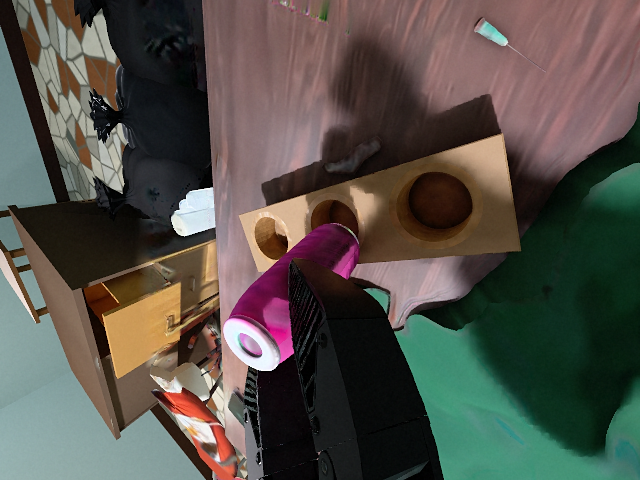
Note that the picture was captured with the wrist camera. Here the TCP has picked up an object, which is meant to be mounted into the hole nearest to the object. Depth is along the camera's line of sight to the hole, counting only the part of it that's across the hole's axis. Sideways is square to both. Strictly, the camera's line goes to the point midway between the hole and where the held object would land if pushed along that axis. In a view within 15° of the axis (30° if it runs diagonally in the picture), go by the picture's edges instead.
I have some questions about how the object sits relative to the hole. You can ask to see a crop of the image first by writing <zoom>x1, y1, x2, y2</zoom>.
<zoom>160, 120, 430, 390</zoom>
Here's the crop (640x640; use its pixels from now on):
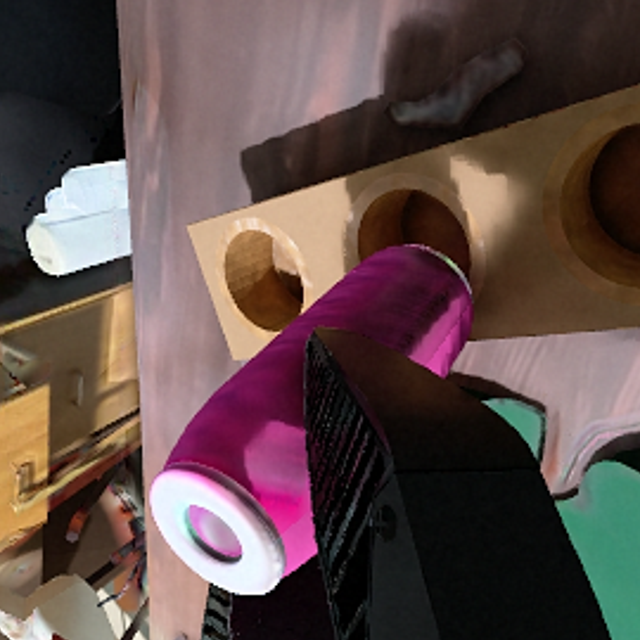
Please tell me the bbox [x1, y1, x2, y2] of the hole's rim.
[357, 188, 470, 314]
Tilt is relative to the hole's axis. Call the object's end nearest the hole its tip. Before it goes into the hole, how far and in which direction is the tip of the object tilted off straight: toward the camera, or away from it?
3° away from the camera
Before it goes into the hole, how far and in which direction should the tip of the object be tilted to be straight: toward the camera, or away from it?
3° toward the camera
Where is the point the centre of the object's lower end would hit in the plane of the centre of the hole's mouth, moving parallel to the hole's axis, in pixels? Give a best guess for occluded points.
(432, 288)
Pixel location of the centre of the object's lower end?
(419, 296)
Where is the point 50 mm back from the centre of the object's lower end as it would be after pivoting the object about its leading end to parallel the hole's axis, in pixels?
(325, 357)
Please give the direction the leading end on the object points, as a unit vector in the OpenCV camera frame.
[0.43, -0.42, 0.80]
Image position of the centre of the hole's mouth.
(410, 253)
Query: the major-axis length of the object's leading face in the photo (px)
113 px
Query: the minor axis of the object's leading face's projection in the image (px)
93 px
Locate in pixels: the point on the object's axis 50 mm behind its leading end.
(346, 379)
